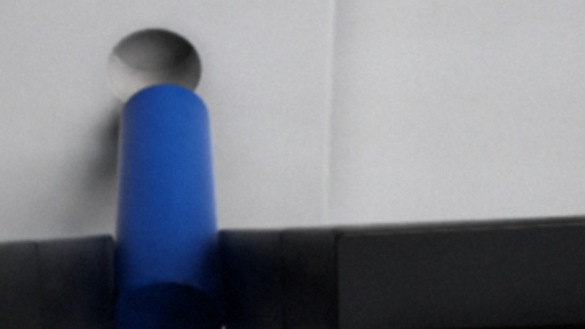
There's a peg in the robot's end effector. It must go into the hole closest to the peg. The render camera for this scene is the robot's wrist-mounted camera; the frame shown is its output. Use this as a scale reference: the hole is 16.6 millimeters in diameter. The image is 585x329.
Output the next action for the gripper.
Shift the peg 1.8 mm left and 8.7 mm toward the camera. Then slide it straight in.
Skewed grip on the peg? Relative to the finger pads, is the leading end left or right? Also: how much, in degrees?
Right, 0.9°
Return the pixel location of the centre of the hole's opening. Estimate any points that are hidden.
[153, 71]
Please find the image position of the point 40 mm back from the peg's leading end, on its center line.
[167, 273]
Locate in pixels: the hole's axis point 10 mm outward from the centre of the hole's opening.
[153, 100]
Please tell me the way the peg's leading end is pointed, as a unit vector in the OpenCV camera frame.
[0.05, -0.57, 0.82]
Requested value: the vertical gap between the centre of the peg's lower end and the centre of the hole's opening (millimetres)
2.7 mm
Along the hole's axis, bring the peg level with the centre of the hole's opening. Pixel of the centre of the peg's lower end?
[164, 111]
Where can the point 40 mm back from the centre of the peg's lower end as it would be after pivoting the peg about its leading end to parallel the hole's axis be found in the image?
[168, 267]
